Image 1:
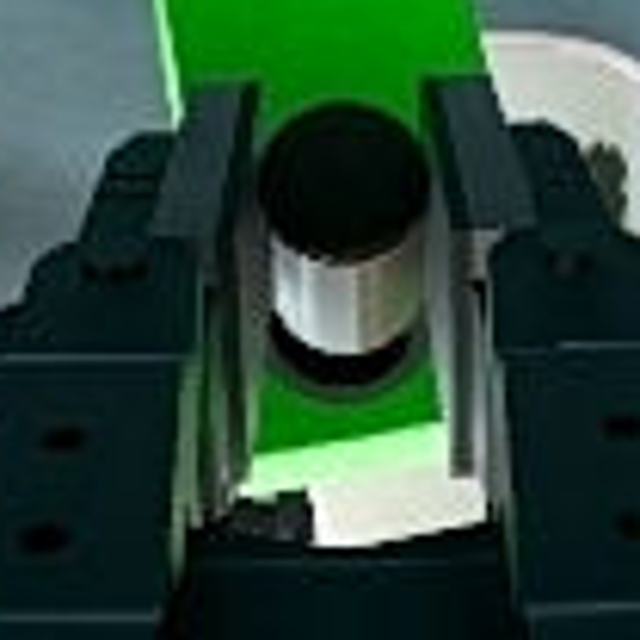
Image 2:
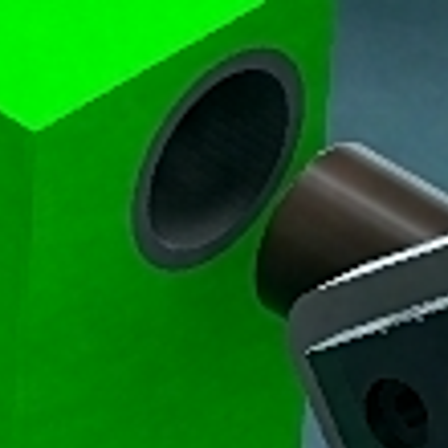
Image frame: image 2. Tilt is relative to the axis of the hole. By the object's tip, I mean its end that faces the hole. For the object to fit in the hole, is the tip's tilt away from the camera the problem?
No
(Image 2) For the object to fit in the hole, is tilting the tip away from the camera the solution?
Yes
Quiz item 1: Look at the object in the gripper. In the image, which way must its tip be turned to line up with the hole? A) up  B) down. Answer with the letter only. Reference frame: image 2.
A
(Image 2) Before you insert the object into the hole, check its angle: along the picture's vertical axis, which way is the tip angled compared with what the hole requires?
Down
